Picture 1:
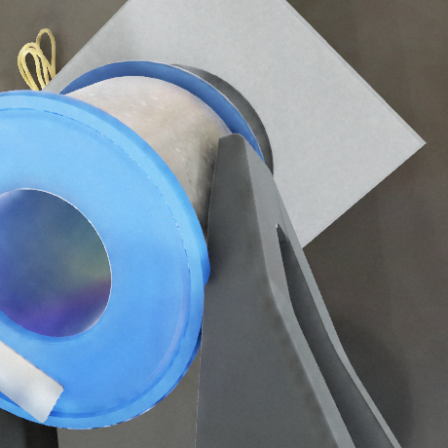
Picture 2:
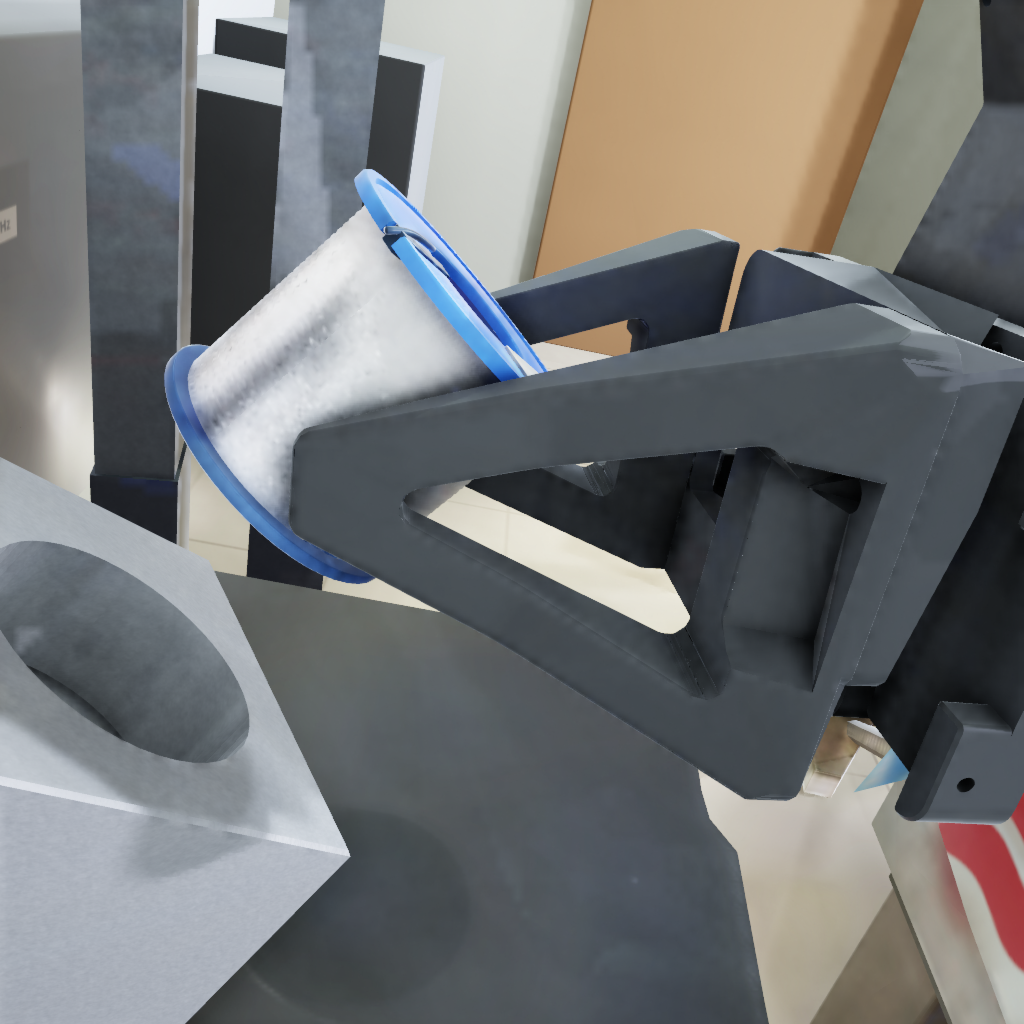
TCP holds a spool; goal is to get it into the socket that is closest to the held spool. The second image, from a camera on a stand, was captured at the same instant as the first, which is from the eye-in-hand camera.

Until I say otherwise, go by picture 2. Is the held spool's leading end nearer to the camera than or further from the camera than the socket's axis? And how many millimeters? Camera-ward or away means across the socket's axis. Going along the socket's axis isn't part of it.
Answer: 3 mm further

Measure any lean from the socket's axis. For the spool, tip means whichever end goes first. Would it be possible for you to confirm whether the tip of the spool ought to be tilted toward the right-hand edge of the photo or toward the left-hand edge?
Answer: It ought to be tilted toward the right-hand edge.

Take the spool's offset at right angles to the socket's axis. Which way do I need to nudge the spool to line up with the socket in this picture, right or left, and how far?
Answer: Right, 2 mm

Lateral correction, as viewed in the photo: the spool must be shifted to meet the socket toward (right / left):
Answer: Right

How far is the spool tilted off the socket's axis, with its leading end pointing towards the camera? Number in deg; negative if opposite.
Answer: -9.7
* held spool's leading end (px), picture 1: (144, 185)
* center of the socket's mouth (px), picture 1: (167, 168)
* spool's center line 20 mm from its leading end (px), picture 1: (99, 219)
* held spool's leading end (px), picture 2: (281, 466)
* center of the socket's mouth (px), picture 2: (129, 646)
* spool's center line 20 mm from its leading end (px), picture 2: (372, 389)
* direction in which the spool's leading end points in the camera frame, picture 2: [-0.77, 0.60, 0.21]
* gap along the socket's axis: 38 mm
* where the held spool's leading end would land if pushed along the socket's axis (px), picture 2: (126, 633)
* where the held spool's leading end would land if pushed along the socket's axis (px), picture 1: (179, 159)
